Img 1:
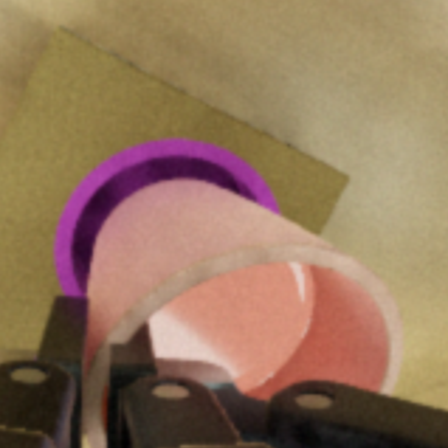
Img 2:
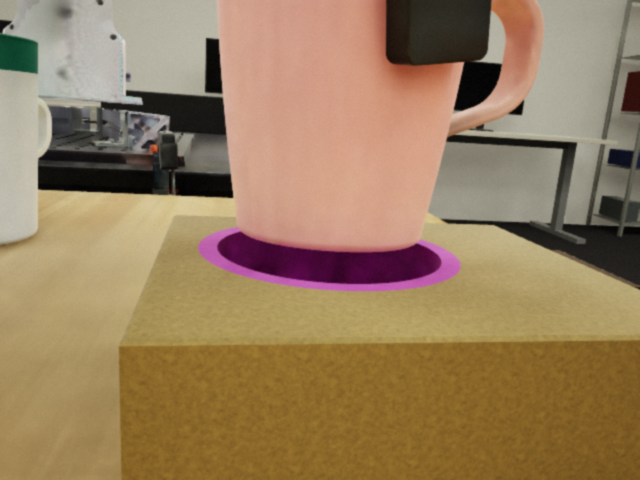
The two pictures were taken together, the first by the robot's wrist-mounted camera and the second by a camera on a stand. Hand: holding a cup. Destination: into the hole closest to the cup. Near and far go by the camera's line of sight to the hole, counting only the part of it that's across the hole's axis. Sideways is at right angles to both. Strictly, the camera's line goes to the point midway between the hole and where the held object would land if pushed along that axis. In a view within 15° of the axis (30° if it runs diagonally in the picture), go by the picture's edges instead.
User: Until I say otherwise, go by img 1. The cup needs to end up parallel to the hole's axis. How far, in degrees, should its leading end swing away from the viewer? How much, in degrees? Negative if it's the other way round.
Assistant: 3
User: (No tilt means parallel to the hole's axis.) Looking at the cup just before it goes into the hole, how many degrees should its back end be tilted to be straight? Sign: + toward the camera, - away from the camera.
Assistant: +3°
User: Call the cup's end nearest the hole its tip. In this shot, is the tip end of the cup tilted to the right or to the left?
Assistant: It's tilted to the left.
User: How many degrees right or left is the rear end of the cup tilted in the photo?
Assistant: 2° right.
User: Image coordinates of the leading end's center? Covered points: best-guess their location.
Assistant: [176, 256]
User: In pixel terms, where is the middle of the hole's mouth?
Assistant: [172, 253]
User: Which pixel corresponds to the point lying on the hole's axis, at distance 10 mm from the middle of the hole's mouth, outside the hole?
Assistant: [178, 266]
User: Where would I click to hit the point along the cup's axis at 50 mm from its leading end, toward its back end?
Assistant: [230, 352]
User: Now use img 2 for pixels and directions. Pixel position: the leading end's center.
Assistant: [328, 235]
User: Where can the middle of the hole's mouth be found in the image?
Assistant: [329, 249]
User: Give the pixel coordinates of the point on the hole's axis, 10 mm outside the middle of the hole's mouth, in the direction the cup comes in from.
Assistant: [332, 211]
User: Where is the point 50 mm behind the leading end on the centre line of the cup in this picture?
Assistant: [342, 34]
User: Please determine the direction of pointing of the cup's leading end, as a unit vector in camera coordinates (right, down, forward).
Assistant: [-0.07, 0.98, 0.17]
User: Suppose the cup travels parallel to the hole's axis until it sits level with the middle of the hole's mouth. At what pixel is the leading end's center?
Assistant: [327, 249]
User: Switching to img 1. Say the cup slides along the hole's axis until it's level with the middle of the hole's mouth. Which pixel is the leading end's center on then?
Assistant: [174, 251]
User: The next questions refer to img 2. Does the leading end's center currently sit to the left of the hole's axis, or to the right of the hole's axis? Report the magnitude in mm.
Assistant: left, 0.6 mm
